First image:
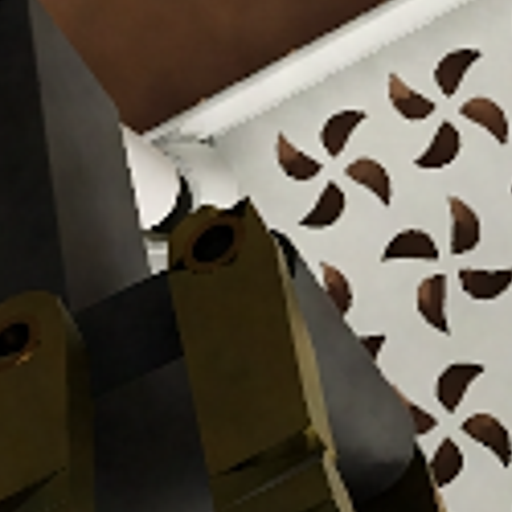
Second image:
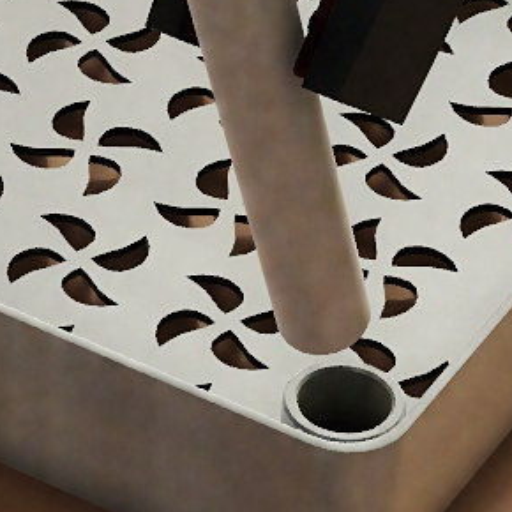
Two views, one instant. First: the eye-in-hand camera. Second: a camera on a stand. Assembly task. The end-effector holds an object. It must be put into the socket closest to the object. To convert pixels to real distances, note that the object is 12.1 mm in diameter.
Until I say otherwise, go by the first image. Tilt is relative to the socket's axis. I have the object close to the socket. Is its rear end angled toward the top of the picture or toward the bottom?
Top
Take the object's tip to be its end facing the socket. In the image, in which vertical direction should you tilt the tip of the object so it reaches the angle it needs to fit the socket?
Up
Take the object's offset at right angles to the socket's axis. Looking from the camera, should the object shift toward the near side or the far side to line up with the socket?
Far side
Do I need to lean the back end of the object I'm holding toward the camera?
Yes.
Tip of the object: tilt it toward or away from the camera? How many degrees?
Away, 3°
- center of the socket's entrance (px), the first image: (152, 200)
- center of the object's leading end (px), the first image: (142, 189)
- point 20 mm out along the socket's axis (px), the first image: (114, 211)
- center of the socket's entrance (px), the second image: (344, 399)
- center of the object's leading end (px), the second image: (324, 315)
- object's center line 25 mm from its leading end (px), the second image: (296, 209)
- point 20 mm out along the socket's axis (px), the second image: (355, 281)
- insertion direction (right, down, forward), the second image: [-0.04, 0.75, 0.66]
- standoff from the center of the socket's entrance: 13.6 mm
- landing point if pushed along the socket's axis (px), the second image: (317, 395)
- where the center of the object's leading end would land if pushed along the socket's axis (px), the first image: (167, 183)
